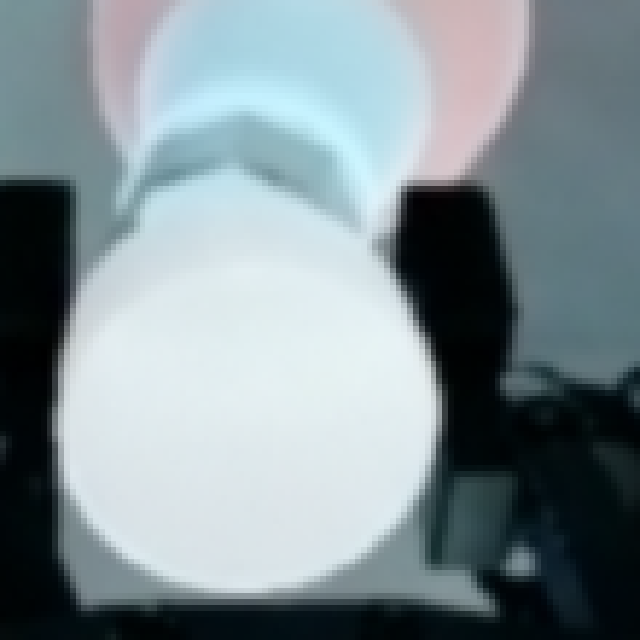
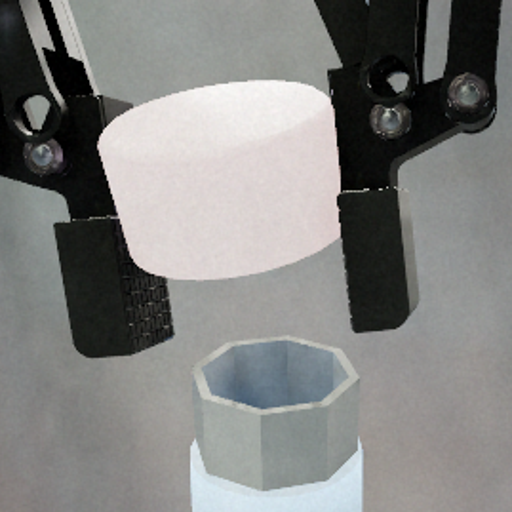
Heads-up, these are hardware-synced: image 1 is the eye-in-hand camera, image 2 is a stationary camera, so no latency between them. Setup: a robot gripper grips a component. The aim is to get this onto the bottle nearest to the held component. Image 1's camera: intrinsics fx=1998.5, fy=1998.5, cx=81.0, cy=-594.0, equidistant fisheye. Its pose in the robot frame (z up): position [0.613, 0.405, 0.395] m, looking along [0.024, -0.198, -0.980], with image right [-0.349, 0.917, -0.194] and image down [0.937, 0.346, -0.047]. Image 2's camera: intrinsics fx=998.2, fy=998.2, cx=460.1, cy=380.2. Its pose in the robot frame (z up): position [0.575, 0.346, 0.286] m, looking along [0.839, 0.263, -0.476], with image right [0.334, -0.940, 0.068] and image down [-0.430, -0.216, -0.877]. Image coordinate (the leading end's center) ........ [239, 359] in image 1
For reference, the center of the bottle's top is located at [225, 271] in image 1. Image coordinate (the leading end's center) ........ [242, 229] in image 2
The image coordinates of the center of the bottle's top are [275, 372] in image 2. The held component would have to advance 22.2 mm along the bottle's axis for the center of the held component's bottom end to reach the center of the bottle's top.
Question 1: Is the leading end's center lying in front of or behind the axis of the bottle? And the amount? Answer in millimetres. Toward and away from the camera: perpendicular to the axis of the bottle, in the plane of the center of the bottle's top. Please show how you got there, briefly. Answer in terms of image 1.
Image 1: leading end at [239, 359], bottle at [225, 271]
Image 2: leading end at [242, 229], bottle at [275, 372]
Let g be the gap along the axis, d the offset away from image 1's camera, and s the offset to the right in image 1
s ≈ 3.6 mm
In image 1 it looks 7.0 mm out along the axis: 0.39 g + 0.92 d - 0.02 s = 7.0
In image 2 it looks 19.5 mm out along the axis: 0.88 g + 0.43 d + 0.19 s = 19.5
Solving: g = 22.2 mm, d = -1.7 mm
So: in front, 1.7 mm

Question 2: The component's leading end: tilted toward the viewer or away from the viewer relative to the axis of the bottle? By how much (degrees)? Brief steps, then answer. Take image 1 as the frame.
Leading end at [239, 359]
10 mm back along its center line: [245, 402]
If it were straight, that would be at [224, 409]
The difference has a component of 11.6 px toward the viewer
At about 10.85 px/mm, that's 11.6 / 10.85 = 1.1 mm
Its tail end leans asin(1.1 / 10) = 6° that way, so its leading end points away from the viewer
So: away, 6°

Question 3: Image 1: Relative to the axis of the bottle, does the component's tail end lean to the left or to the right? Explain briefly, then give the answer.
Leading end at [239, 359]
10 mm back along its center line: [245, 402]
If it were straight, that would be at [224, 409]
The difference has a component of 18.4 px to the right
At about 12.46 px/mm, that's 18.4 / 12.46 = 1.5 mm
Its tail end leans asin(1.5 / 10) = 9° that way, so its leading end points to the left
So: right
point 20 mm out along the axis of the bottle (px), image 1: [196, 354]
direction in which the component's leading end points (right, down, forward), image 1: [0.02, 0.11, 0.99]
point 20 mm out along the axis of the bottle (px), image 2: [272, 244]
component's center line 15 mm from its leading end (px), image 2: [216, 121]
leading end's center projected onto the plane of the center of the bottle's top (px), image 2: [247, 373]
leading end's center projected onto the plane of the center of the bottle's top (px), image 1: [267, 265]

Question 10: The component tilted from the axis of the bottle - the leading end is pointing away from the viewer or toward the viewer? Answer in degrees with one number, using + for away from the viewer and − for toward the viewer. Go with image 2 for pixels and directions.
2

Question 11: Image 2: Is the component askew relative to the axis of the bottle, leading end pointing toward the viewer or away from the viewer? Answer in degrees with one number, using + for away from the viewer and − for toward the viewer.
2

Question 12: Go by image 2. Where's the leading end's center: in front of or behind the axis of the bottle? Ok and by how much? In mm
in front, 0.1 mm
